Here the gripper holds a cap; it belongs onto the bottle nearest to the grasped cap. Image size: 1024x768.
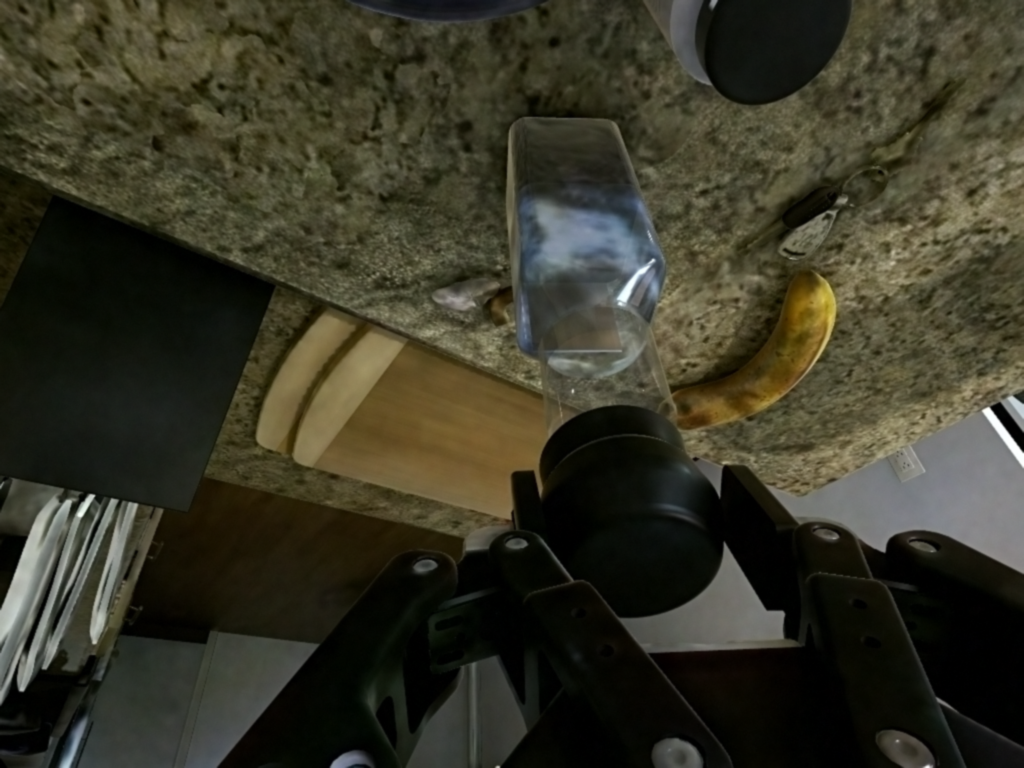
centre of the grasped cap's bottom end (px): (612, 464)
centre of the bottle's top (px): (612, 434)
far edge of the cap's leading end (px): (623, 514)
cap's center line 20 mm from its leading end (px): (623, 509)
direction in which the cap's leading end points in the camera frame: [-0.02, -0.54, 0.84]
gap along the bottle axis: 11.5 mm
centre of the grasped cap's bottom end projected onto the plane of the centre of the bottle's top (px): (606, 435)
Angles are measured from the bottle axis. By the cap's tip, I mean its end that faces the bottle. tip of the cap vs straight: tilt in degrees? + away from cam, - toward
+17°
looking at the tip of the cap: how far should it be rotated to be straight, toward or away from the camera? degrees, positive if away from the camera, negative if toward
-17°
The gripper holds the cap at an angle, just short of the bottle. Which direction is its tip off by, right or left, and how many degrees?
Left, 3 degrees
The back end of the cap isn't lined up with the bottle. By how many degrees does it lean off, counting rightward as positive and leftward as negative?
+3°
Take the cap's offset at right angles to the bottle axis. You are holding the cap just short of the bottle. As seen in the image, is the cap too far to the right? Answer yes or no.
No
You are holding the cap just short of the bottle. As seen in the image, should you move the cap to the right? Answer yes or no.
Yes
